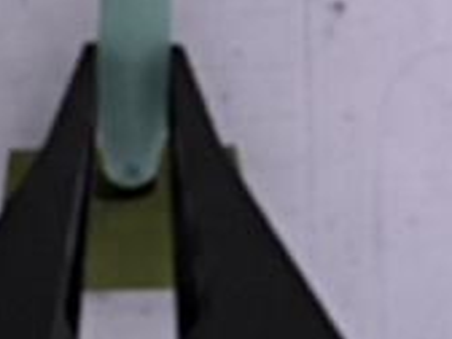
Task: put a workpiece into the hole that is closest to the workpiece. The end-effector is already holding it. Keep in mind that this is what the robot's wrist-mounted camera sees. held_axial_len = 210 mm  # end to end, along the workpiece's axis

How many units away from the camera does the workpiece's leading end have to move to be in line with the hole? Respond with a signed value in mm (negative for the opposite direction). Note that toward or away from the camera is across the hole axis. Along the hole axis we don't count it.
+5
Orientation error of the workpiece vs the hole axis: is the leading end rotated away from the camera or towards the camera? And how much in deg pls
away, 1°
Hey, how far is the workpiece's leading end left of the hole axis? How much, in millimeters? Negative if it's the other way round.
-3
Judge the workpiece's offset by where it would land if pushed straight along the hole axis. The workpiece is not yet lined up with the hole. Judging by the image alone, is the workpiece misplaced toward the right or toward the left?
Toward the right
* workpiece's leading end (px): [130, 182]
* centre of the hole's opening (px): [119, 184]
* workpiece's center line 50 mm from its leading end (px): [134, 53]
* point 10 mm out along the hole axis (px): [119, 162]
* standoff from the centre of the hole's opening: 7 mm
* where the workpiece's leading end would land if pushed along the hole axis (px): [129, 197]
